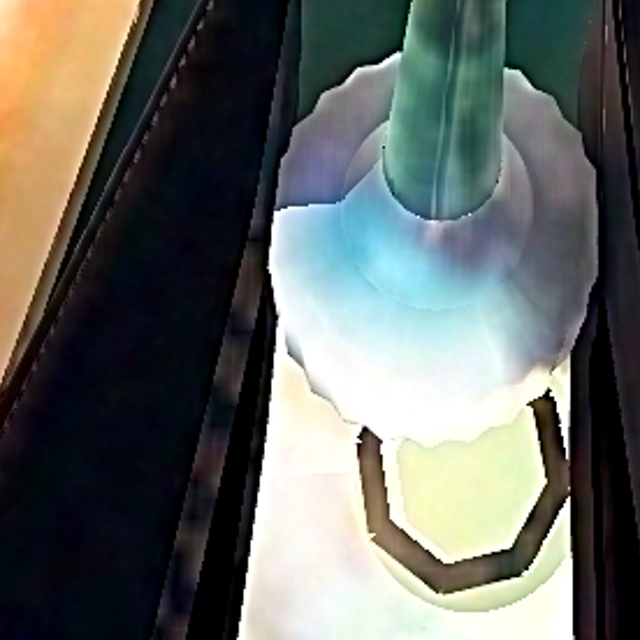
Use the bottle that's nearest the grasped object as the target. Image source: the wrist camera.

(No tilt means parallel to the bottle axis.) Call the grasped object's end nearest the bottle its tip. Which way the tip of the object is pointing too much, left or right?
It points too much to the left.
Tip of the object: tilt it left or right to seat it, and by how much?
Right by 6°
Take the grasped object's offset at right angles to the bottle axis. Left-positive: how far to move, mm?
-0.8 mm
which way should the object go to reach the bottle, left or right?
right
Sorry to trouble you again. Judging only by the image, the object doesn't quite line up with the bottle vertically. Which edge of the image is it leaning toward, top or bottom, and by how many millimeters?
Top, 8.2 mm
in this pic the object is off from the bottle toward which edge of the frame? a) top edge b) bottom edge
a
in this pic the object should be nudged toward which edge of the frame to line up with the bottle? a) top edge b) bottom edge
b
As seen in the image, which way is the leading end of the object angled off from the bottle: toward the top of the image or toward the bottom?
bottom
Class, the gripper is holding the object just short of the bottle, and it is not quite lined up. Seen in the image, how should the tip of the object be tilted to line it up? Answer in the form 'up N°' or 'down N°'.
up 7°
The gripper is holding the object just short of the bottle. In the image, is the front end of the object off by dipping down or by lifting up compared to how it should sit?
down
